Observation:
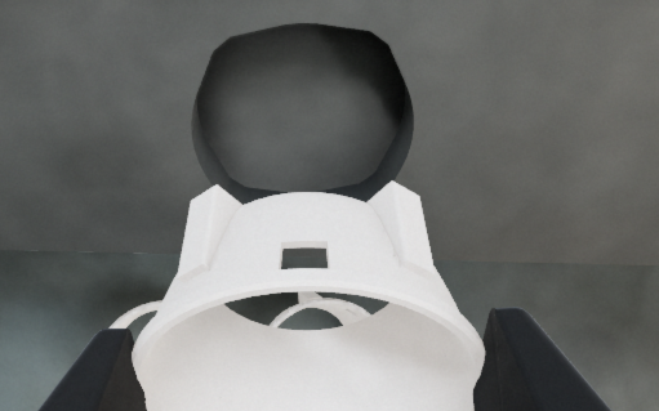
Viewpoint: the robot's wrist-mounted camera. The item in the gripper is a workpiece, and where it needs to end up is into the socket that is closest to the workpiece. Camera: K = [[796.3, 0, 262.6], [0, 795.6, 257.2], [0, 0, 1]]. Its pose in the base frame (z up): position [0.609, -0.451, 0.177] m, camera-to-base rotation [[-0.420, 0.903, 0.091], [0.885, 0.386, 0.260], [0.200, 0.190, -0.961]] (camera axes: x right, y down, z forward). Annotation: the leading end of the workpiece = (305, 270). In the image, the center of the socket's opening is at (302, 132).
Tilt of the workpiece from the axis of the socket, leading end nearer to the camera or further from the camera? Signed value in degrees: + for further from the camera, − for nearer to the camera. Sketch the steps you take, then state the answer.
If it were straight, the workpiece would be seen about 37° from end-on
It's seen about 50° from end-on
Its tail end leans 50 - 37 = 13° further from the camera, so its leading end points nearer to the camera
=> -13
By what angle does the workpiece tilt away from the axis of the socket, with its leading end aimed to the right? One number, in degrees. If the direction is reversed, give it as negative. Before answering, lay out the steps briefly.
Leading end at (305, 270)
10 mm back along its center line: (306, 338)
If it were straight, that would be at (308, 324)
The difference has a component of 2.4 px to the left
At about 8.88 px/mm, that's 2.4 / 8.88 = 0.3 mm
Its tail end leans asin(0.3 / 10) = 2° that way, so its leading end points to the right
=> 2
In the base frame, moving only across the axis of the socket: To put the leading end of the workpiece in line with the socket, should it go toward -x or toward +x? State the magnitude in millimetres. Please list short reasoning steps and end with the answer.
Move to the right ≈ 0.4 mm, along [-0.47, 0.85, 0.24]
Move further from the camera ≈ -0.2 mm, along [0.75, 0.53, -0.39]
x: 0.4 × -0.47 + -0.2 × 0.75 = -0.3 mm
=> 0.3 mm -x
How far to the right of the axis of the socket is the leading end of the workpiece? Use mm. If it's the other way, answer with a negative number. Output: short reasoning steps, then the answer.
Leading end at (305, 270), socket at (302, 132)
Gap along the axis ≈ 36.6 mm
Pushed straight in, it lands at (299, 133)
Its miss has a component of 2.5 px to the left
Scale that way ≈ 6.29 px/mm
Offset = 2.5 / 6.29 = 0.4 mm
=> -0.4
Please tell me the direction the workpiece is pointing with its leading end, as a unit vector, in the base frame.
[-0.64, -0.10, -0.76]
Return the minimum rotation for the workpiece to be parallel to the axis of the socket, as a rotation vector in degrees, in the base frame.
[5, -12, -3]
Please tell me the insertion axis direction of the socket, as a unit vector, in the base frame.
[-0.46, 0.00, -0.89]
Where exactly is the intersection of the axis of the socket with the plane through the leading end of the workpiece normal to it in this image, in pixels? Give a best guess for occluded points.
(309, 269)
